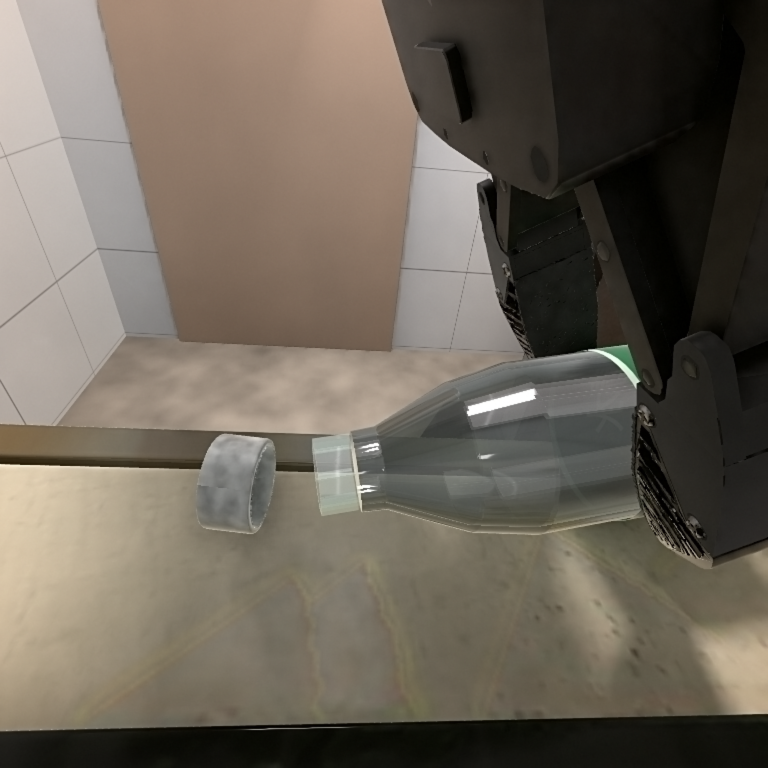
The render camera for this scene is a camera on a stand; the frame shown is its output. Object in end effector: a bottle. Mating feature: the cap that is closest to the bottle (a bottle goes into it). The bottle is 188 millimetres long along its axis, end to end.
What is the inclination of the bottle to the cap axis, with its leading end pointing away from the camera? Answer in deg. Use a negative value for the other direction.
-5
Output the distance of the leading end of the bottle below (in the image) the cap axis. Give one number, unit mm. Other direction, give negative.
-4.3
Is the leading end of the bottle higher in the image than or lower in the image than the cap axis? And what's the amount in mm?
4.3 mm higher
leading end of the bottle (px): [316, 477]
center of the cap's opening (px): [263, 485]
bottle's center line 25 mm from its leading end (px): [395, 464]
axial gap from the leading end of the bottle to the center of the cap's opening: 16.4 mm
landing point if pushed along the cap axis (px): [264, 471]
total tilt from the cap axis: 16°
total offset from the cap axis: 4.7 mm
